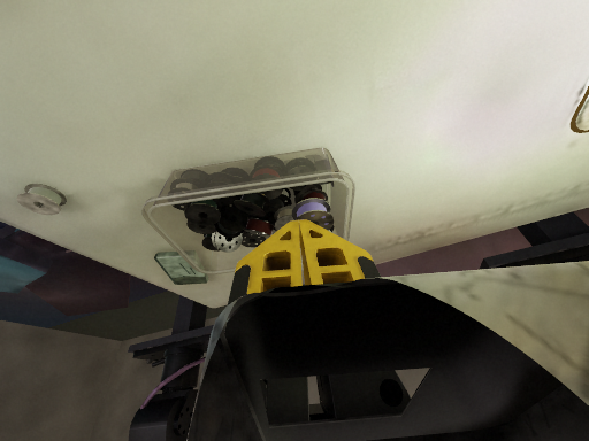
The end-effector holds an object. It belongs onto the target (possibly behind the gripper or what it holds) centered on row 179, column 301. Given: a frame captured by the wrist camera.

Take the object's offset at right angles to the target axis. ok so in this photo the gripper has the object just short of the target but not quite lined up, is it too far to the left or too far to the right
too far to the right
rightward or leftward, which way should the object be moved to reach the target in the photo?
leftward
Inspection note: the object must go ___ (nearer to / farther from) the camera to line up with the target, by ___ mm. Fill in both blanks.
Farther from, 6.5 mm
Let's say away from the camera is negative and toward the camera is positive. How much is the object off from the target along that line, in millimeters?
+6.5 mm
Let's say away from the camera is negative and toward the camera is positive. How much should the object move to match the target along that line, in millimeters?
-6.5 mm
